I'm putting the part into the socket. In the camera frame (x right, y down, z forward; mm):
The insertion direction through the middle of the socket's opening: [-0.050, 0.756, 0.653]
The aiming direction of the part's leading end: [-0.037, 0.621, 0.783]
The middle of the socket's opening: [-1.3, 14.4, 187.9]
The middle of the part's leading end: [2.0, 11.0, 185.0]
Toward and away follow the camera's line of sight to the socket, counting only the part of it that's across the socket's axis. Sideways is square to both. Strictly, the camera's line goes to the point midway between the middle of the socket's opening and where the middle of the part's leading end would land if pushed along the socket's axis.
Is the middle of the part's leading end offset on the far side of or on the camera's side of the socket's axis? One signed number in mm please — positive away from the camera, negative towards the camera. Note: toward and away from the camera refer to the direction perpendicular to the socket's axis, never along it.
0.2
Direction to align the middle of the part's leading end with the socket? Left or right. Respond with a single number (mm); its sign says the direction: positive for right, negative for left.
-3.0
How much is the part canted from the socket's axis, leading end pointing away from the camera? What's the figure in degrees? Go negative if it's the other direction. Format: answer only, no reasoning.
11
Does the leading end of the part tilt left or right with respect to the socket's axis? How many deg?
0°
